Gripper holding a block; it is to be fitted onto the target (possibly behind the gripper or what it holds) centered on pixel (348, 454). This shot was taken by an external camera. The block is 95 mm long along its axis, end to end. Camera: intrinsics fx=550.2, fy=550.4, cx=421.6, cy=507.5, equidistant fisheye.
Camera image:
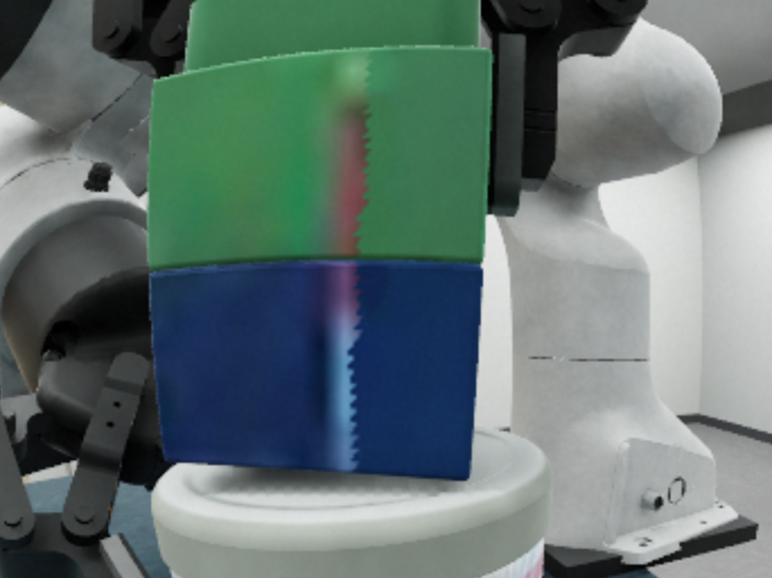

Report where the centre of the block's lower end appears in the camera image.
(341, 426)

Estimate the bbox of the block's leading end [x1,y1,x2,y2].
[162, 393, 473, 484]

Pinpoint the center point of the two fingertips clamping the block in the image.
(342, 198)

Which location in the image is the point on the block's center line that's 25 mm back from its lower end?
(341, 320)

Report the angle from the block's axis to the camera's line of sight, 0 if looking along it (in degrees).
74

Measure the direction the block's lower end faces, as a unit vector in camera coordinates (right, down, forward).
[-0.04, 0.91, 0.42]

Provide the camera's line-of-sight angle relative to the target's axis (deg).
77

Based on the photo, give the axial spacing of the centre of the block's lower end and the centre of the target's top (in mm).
6.8

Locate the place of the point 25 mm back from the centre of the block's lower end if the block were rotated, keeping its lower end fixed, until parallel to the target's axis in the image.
(334, 319)

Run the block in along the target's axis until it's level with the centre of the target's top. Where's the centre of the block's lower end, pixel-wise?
(344, 454)

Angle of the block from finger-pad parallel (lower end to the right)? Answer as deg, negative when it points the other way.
0

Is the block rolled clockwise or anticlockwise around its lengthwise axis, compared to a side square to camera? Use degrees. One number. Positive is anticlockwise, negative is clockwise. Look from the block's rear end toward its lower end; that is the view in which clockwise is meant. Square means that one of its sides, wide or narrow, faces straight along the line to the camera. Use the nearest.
-14

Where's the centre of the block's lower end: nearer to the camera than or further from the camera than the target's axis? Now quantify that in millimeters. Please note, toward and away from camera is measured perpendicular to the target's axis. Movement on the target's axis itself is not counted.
Can't tell exactly from this view: probably between 4.0 mm nearer and 7.0 mm further. I'd look again from closer, or from another side.

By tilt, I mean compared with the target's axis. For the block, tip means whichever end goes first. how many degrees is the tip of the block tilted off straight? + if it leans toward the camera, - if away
-6°

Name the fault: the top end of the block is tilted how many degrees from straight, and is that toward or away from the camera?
6 degrees toward the camera
